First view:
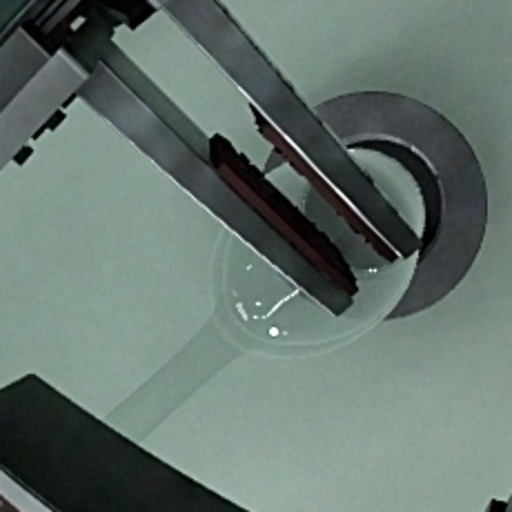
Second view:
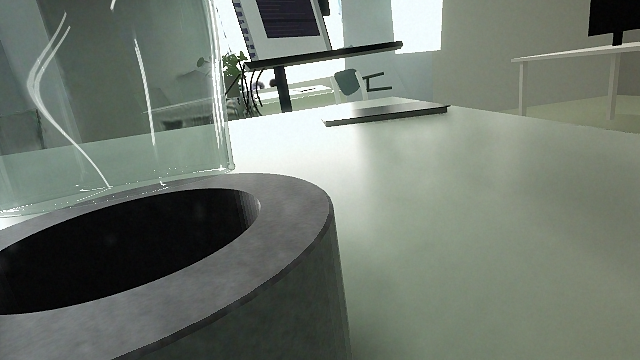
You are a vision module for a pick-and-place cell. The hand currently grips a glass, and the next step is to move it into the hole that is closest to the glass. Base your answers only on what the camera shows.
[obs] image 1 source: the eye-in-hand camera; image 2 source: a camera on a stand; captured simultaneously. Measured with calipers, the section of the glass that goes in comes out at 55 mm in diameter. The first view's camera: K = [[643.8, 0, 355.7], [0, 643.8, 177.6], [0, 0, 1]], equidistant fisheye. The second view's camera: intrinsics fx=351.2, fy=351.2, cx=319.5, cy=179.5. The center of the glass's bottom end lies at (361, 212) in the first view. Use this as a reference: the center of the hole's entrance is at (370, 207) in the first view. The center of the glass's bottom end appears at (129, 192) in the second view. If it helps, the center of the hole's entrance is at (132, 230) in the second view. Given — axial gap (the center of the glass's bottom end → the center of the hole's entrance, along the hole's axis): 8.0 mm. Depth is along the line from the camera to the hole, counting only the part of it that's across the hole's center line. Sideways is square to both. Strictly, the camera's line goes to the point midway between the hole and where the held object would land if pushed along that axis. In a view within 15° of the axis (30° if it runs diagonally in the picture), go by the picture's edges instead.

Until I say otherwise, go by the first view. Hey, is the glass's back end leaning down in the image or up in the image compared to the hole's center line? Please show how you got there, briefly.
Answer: Leading end at (361, 212)
50 mm back along its center line: (320, 249)
If it were straight, that would be at (348, 217)
The difference has a component of 33.3 px down in the image
At about 3.24 px/mm, that's 33.3 / 3.24 = 10.3 mm
Its back end leans asin(10.3 / 50) = 12° that way, so its leading end points up in the image
So: Down

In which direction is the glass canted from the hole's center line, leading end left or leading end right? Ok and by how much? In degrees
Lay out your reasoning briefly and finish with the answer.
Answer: Leading end at (361, 212)
50 mm back along its center line: (320, 249)
If it were straight, that would be at (348, 217)
The difference has a component of 29.2 px left
At about 3.22 px/mm, that's 29.2 / 3.22 = 9.1 mm
Its back end leans asin(9.1 / 50) = 10° that way, so its leading end points right
So: Right, 10 deg

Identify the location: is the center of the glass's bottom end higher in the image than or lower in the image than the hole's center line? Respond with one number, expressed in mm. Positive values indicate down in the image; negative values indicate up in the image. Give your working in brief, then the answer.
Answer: Leading end at (361, 212), hole at (370, 207)
Gap along the axis ≈ 8.0 mm
Pushed straight in, it lands at (363, 211)
Its miss has a component of 4.3 px down in the image
Scale that way ≈ 2.53 px/mm
Offset = 4.3 / 2.53 = 1.7 mm
So: 1.7
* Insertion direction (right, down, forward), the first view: [0.09, 0.02, 1.00]
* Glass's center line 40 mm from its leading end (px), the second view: (89, 22)
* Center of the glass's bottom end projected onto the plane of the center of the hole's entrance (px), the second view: (139, 224)
